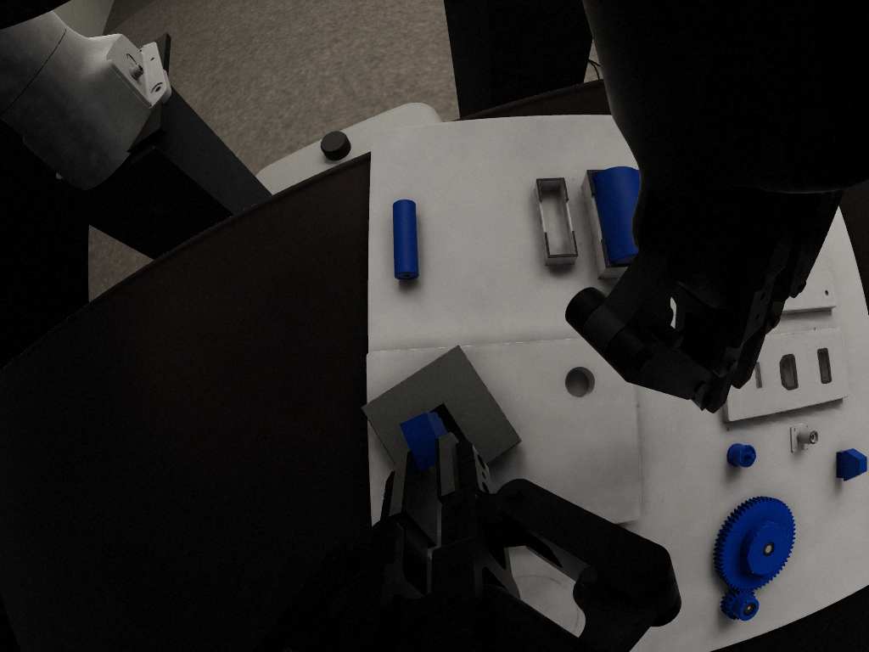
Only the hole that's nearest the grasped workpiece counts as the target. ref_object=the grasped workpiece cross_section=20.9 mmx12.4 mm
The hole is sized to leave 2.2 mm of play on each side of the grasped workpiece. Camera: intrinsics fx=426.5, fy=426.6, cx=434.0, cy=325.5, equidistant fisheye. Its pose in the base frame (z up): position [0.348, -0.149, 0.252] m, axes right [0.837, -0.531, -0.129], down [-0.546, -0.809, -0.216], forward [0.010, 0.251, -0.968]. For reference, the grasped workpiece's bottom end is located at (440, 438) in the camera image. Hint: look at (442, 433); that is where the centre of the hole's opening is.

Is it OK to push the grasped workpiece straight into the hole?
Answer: No. Tilt the grasped workpiece's back end 9° to the right, pivoting on its leading end. Turn it 9° anticlockwise, as seen from its back end. Then slide it straight in.

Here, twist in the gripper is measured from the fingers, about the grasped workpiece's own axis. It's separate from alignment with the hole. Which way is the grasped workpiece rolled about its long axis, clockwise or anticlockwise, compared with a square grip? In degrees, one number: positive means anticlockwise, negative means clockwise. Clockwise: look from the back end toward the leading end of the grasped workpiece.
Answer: -1

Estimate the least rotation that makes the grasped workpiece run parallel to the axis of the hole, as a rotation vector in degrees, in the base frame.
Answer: [4, 9, 0]

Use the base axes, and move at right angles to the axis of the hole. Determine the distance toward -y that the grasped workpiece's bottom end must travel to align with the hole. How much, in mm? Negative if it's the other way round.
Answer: -1.5

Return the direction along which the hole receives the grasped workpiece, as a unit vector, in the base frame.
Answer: [0.00, 0.00, -1.00]
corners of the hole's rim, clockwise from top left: (414, 421), (443, 402), (471, 446), (442, 464)
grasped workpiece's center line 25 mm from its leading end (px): (422, 441)
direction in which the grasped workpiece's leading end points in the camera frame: [0.29, 0.19, 0.94]

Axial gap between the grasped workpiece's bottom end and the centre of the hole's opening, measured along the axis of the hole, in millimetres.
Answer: Unclear from nearly end-on: probably 6 to 28 mm. A look from the side would settle it.
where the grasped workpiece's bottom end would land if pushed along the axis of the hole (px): (443, 436)
